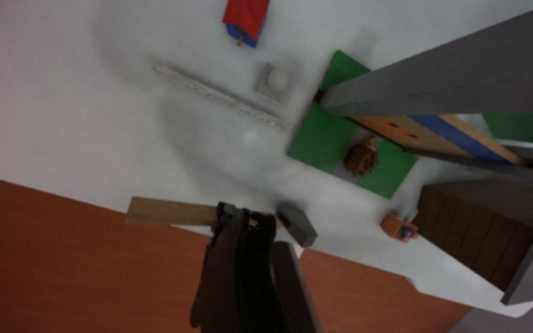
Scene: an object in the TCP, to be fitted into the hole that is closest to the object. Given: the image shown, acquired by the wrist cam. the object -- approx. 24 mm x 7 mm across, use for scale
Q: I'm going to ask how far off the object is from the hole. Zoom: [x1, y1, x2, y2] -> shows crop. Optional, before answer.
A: [240, 180, 340, 280]
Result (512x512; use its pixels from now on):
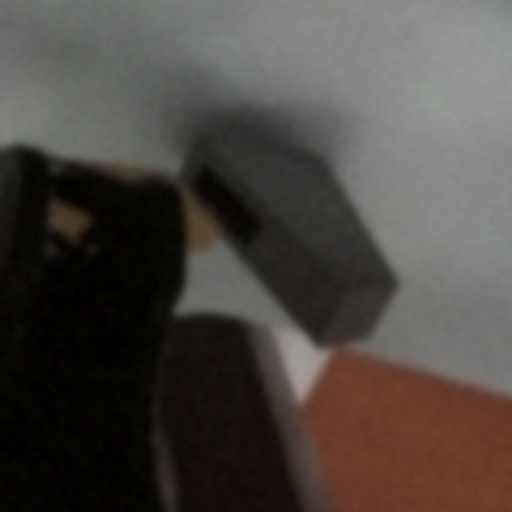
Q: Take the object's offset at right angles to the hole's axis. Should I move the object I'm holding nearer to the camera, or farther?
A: I should move it farther.
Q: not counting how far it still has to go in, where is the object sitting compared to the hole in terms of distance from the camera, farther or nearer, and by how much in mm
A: nearer, 7.4 mm
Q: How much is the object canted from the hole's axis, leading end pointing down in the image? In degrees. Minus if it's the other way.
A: 6
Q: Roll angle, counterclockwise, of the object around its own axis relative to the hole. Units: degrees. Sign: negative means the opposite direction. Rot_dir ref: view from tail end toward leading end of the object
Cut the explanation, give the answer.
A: 1
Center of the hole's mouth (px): (225, 204)
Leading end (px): (187, 209)
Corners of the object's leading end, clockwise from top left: (169, 168), (221, 230), (207, 254), (157, 190)
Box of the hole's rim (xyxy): [191, 160, 262, 250]
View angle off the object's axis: 45 degrees
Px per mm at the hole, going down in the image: 3.8
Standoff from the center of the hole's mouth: 21.8 mm
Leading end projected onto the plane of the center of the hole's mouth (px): (245, 206)
